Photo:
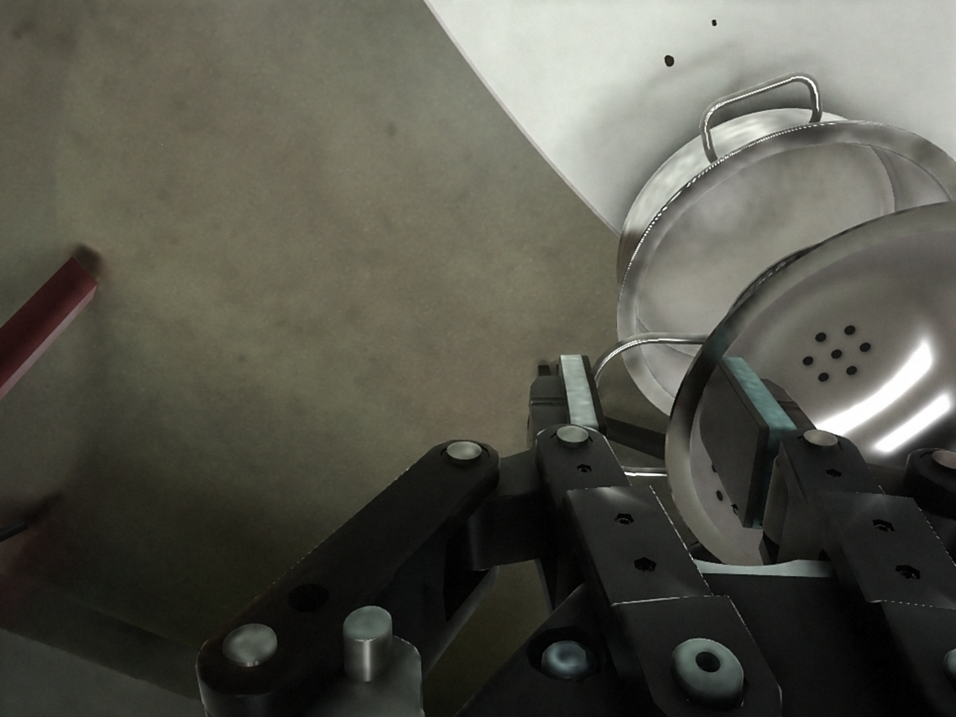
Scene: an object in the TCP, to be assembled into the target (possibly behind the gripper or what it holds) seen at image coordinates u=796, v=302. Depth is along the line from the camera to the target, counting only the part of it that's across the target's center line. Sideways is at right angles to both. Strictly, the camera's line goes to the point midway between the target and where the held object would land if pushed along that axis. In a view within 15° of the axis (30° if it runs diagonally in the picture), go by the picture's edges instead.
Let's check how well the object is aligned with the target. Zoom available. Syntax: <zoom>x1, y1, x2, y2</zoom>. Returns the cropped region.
<zoom>406, 0, 956, 550</zoom>
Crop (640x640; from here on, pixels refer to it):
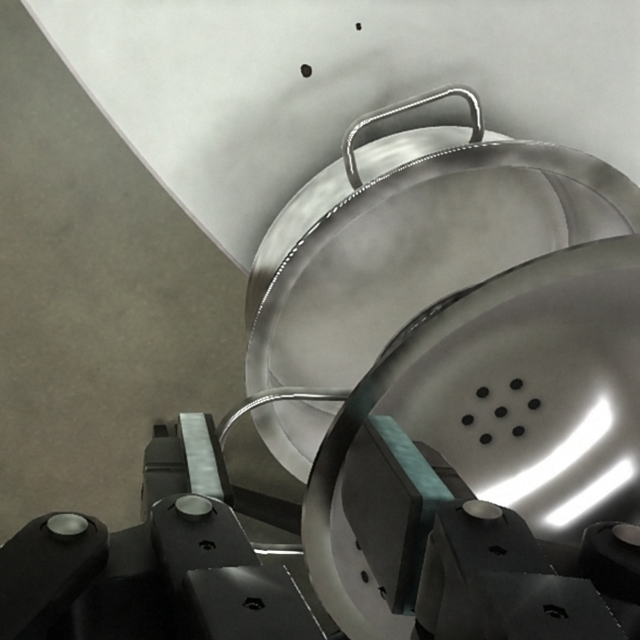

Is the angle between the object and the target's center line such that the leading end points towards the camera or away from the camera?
away

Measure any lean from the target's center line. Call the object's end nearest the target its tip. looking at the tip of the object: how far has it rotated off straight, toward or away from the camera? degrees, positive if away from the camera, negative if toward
+3.7°

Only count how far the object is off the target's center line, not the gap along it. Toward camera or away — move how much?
1.7 mm toward the camera.

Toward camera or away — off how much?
1.7 mm away from the camera.

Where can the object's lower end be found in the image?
(487, 396)

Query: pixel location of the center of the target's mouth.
(454, 352)

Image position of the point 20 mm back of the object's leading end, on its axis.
(528, 443)

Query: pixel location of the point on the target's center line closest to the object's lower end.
(484, 391)
